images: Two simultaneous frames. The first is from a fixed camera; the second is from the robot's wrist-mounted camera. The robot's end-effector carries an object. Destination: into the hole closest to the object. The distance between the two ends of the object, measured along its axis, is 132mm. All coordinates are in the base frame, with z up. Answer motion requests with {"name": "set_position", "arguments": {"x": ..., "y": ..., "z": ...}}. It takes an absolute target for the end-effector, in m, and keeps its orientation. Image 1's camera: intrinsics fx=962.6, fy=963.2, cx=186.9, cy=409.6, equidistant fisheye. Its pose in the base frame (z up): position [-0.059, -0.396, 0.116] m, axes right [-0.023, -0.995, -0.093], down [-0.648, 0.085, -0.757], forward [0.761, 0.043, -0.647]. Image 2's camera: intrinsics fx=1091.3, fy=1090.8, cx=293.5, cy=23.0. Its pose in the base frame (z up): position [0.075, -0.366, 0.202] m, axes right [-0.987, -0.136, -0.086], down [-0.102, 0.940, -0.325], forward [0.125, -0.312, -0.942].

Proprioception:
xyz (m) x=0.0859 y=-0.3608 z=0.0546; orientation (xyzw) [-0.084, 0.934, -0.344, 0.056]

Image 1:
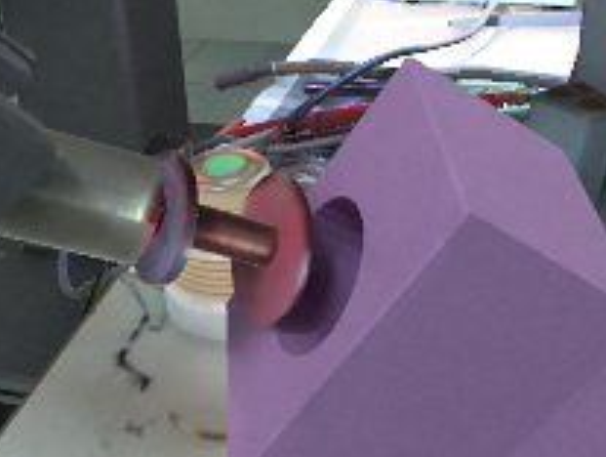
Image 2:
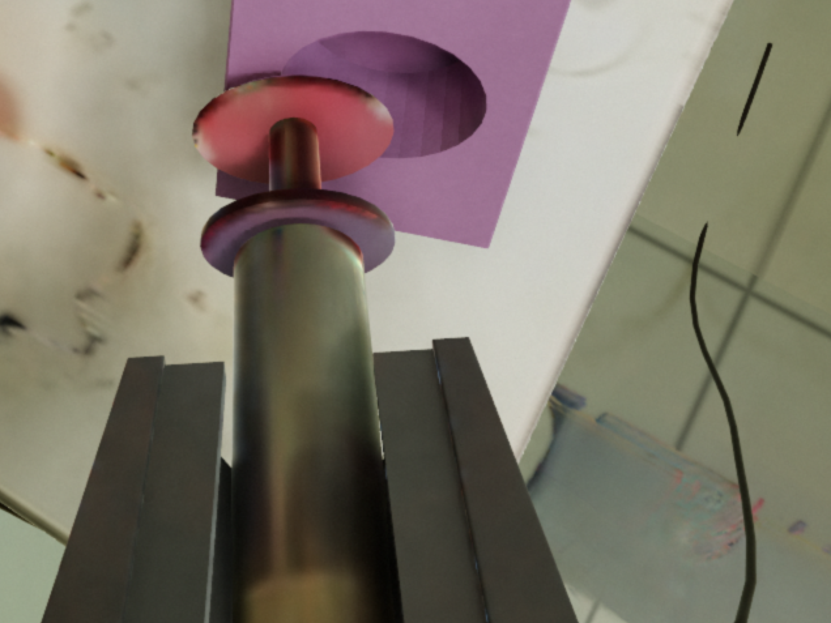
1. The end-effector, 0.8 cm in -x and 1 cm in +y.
{"name": "set_position", "arguments": {"x": 0.0779, "y": -0.3508, "z": 0.0546}}

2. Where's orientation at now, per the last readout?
[-0.084, 0.934, -0.344, 0.056]
